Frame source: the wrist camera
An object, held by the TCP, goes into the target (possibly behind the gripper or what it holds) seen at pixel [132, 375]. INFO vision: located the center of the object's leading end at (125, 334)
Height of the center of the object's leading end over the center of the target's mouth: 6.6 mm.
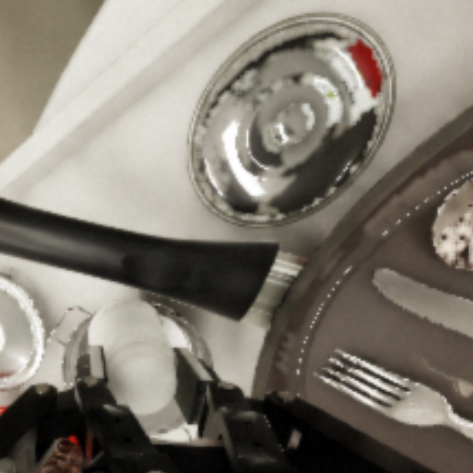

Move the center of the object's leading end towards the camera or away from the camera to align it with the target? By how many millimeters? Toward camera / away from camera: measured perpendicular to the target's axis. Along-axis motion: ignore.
30.1 mm away
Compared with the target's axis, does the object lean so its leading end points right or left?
Left
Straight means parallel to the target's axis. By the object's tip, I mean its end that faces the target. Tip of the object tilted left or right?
Left
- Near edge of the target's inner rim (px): (150, 306)
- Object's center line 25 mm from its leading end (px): (130, 350)
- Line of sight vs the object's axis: 21.9 deg
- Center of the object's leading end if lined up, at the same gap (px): (131, 380)
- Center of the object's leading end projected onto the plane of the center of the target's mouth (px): (126, 331)
